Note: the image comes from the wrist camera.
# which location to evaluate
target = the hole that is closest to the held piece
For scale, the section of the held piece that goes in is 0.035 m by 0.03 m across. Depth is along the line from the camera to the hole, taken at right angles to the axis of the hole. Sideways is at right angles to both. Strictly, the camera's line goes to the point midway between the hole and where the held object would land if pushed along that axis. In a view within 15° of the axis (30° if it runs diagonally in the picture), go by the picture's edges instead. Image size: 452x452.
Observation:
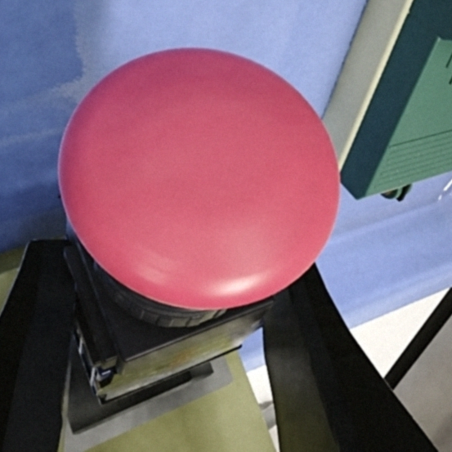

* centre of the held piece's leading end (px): [148, 313]
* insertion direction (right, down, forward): [-0.40, 0.38, 0.83]
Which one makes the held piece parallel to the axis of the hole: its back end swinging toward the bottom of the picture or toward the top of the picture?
down
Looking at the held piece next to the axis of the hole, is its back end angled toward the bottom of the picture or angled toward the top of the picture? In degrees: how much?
10.8° up
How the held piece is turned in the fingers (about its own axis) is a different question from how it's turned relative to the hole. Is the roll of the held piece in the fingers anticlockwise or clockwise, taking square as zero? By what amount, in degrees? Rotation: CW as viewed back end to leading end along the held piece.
20.8° anticlockwise
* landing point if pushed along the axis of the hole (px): [130, 323]
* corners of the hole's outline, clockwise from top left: [28, 298], [168, 251], [214, 373], [73, 436]
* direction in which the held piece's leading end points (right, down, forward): [-0.18, 0.48, 0.86]
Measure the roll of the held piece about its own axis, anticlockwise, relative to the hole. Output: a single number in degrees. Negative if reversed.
-1.3
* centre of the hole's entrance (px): [124, 337]
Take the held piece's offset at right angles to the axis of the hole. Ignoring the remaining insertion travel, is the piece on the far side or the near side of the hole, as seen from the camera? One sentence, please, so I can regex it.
It is on the far side.
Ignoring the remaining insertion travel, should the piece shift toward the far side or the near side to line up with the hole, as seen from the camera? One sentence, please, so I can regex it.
It should shift toward the near side.
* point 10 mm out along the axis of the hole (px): [137, 330]
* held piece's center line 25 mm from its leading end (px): [161, 278]
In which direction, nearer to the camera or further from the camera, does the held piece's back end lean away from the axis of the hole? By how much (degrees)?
8.8° nearer
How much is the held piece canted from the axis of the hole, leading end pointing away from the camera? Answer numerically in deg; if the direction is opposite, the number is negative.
8.8
